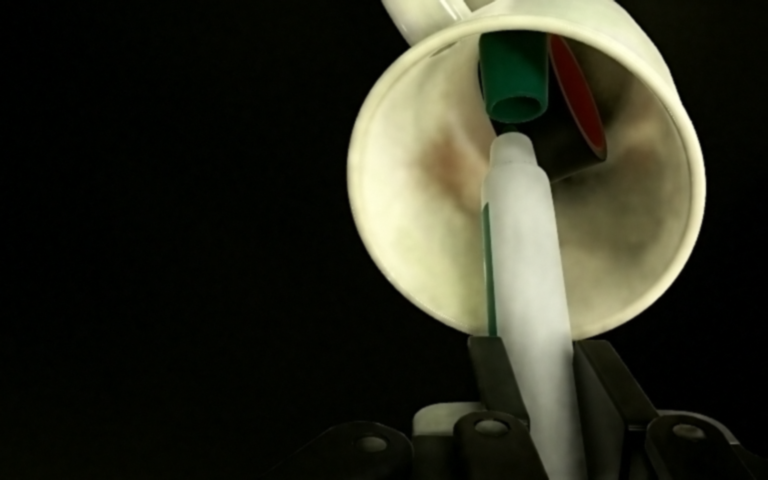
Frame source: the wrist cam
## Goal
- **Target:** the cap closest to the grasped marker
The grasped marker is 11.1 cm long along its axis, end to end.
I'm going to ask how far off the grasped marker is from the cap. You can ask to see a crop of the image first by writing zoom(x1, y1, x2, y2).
zoom(360, 0, 630, 270)
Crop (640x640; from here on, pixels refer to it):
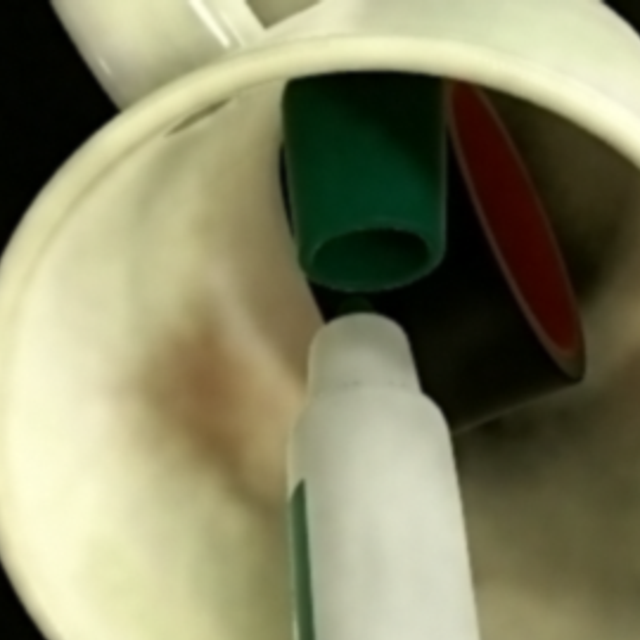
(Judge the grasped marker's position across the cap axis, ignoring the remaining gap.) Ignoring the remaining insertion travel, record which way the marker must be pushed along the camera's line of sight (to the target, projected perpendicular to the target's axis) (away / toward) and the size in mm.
Toward, 4 mm
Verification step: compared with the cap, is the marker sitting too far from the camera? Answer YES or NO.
YES
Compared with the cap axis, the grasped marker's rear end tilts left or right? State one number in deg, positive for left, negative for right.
-3
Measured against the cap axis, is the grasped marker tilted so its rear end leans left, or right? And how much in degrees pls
3° right
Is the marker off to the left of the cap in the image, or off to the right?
It's off to the left.
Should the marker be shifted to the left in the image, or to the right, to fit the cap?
It should be shifted to the right.
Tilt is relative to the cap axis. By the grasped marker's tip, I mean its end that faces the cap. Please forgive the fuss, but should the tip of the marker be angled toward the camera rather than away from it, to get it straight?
Yes
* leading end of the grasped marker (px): (354, 305)
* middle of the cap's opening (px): (371, 258)
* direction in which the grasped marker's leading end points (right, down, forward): [0.04, -0.76, 0.64]
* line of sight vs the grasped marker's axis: 42°
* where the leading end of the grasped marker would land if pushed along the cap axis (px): (354, 275)
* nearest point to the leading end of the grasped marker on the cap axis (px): (371, 288)
